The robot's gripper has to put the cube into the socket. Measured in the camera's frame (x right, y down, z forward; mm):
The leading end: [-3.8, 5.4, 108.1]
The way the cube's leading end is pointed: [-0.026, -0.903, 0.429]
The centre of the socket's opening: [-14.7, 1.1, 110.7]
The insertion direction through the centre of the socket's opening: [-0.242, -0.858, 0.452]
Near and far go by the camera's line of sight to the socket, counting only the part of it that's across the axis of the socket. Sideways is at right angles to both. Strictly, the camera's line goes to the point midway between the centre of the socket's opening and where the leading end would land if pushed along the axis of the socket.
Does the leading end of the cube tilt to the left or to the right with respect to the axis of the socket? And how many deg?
13° right

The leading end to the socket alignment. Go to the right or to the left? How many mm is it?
9 mm left

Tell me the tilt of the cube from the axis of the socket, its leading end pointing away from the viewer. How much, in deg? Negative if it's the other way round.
-2

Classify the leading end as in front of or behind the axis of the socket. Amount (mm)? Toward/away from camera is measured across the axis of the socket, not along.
0 mm
